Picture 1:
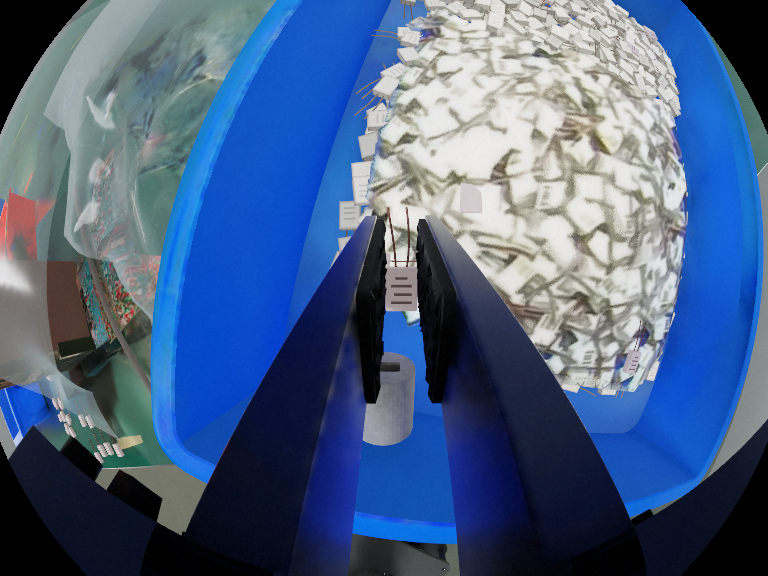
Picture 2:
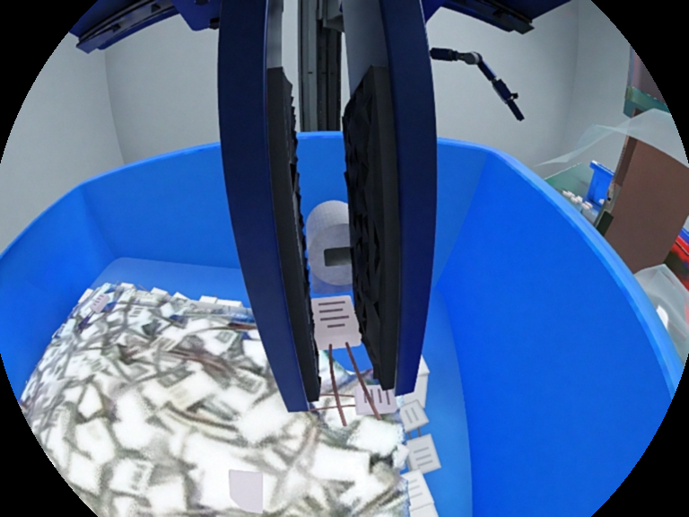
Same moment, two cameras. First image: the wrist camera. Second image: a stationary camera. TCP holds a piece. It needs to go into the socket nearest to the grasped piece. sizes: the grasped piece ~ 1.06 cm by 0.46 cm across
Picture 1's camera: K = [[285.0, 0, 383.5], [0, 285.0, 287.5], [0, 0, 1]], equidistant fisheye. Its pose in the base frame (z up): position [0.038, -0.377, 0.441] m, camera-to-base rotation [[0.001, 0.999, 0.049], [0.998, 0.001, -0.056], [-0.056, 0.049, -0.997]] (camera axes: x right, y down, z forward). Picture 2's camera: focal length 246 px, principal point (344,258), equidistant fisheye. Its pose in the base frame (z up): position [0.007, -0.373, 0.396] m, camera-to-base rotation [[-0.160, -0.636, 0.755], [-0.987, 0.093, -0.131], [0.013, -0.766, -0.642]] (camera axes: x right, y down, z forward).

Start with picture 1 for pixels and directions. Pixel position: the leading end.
(401,309)
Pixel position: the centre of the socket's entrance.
(382,366)
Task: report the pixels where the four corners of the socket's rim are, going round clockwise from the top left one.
(365,361), (400,362), (400,371), (363,371)
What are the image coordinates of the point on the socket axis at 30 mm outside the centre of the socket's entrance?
(380,285)
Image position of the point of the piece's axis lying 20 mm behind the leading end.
(401,250)
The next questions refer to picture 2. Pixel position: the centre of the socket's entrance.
(343,256)
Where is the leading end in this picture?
(330,302)
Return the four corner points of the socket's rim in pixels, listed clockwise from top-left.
(323,248), (361,245), (361,263), (324,266)
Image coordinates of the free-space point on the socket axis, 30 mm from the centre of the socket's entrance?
(362,314)
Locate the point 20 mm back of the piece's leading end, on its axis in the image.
(342,361)
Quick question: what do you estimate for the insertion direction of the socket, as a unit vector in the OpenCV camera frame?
[-0.16, -0.46, 0.87]
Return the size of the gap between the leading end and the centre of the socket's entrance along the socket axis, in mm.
21.0
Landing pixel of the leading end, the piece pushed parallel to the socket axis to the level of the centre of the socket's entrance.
(323,264)
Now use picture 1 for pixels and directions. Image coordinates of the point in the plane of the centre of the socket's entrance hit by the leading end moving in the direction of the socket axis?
(400,363)
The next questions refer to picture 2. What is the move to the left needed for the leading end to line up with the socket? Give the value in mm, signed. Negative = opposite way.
-7.0
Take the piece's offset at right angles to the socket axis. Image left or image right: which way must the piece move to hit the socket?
Image right
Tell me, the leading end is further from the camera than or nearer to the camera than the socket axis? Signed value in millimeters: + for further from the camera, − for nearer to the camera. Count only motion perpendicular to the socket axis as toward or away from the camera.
1.3
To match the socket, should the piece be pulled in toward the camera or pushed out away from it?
Pulled in
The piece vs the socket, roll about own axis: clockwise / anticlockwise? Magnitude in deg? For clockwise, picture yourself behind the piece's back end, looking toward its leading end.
1° clockwise
